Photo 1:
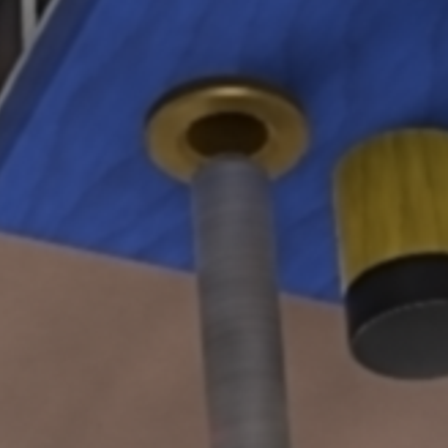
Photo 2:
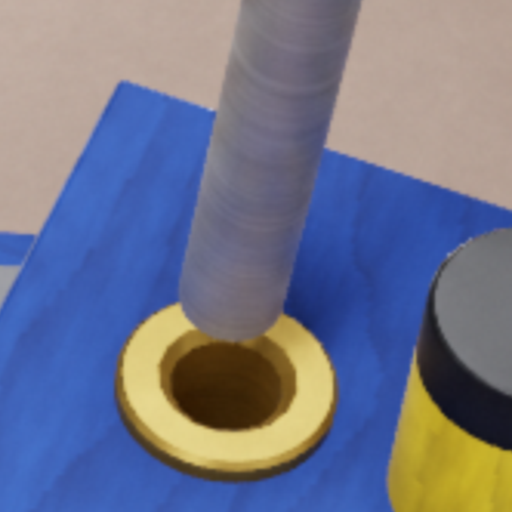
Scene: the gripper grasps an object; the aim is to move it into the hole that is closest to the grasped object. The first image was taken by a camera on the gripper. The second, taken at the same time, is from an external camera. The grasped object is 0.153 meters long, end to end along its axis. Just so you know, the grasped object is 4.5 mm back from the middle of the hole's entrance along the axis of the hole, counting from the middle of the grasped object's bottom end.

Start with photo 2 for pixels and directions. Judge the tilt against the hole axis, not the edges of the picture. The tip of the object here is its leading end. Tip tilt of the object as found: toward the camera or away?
As found, the tip is tilted 7° away from the camera.
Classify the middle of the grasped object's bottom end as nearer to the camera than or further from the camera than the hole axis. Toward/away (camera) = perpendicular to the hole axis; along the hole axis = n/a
Further
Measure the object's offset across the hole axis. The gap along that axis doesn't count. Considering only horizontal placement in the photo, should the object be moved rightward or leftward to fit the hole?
It should be moved rightward.
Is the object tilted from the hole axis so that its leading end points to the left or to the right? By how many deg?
Left, 2°
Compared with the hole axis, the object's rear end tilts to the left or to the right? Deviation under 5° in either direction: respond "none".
none
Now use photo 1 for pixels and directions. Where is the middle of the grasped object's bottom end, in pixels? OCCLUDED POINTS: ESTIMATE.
[228, 162]
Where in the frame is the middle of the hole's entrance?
[228, 143]
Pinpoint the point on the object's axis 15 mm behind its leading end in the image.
[239, 302]
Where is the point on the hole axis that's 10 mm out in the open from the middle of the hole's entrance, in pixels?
[234, 227]
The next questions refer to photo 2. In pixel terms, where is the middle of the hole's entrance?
[227, 377]
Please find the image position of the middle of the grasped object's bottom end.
[227, 308]
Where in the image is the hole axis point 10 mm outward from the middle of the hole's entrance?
[242, 292]
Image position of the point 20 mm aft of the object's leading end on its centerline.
[263, 158]
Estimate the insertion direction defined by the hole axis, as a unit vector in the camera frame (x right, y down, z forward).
[-0.08, 0.62, 0.78]
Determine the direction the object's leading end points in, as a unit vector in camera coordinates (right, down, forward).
[-0.09, 0.51, 0.86]
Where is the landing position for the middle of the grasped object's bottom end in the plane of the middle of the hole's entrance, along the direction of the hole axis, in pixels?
[221, 346]
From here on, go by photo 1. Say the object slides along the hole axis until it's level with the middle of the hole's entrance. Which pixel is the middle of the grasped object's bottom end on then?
[225, 125]
